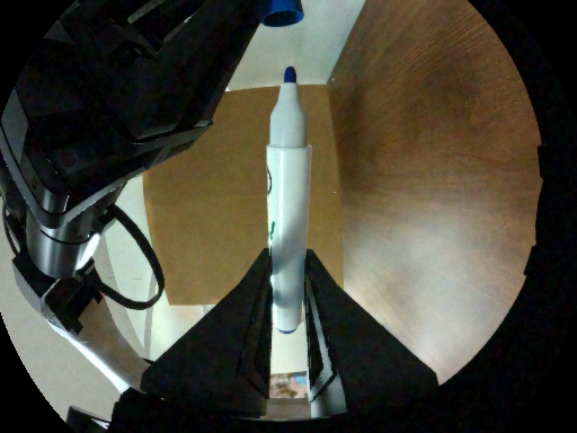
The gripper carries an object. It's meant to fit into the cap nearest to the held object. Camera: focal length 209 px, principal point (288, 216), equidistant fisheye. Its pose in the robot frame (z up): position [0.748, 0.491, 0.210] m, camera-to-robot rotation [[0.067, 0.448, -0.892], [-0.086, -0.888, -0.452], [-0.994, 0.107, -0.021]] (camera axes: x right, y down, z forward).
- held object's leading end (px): (290, 66)
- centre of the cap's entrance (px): (282, 18)
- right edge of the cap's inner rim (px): (301, 16)
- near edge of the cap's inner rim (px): (280, 10)
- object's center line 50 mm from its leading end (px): (288, 204)
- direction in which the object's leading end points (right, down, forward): [0.01, -0.89, -0.45]
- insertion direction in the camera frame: [-0.15, -0.88, -0.45]
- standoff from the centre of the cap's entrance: 20.6 mm
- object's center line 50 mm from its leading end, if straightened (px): (309, 203)
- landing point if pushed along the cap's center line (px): (281, 14)
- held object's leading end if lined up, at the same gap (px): (291, 68)

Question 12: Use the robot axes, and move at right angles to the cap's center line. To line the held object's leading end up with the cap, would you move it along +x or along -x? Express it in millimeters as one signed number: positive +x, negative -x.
-3.6

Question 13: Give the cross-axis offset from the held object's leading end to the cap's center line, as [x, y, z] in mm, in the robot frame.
[-3.6, 0.0, -0.6]

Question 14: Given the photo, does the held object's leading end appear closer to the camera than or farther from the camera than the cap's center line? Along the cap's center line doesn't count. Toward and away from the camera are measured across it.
closer

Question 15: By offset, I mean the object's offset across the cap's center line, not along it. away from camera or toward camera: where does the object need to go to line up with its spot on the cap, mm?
away from camera, 3.7 mm

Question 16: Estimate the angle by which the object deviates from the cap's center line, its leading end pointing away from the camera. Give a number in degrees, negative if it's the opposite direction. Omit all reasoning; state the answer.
1

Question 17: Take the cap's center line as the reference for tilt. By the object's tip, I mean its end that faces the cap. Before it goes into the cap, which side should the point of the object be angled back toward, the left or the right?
It should be angled back toward the left.

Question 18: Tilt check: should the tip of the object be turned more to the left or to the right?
left
